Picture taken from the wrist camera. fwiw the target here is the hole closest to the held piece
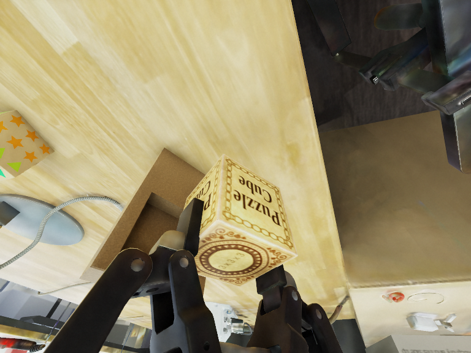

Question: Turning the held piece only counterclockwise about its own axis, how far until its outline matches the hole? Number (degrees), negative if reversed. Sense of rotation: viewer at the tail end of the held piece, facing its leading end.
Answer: -1

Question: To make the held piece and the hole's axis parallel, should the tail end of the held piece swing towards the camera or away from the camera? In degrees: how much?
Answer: away, 2 degrees

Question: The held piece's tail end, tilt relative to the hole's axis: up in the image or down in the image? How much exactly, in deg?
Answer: up, 6 degrees

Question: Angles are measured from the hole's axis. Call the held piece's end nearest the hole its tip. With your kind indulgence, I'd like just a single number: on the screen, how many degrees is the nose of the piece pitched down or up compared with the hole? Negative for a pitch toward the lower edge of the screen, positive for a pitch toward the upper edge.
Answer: -6°

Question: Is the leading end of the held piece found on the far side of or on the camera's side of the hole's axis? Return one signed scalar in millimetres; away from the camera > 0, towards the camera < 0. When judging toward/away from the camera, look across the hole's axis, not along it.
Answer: +1

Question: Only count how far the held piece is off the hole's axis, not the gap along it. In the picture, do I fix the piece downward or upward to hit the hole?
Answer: Fix it upward in the picture.

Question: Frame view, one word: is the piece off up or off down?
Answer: down

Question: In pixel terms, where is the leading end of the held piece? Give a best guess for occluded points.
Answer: x=211, y=239

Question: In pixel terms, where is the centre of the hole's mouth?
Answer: x=168, y=231

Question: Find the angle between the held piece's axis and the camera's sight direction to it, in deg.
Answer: 42 degrees

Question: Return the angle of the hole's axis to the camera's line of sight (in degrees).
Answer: 35 degrees

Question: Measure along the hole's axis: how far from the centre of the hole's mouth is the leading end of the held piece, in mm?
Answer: 40 mm

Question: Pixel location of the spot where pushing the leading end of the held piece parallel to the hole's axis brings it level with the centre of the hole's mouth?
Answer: x=184, y=255

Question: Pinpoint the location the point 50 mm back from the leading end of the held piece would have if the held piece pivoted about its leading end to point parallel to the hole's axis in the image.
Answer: x=255, y=211
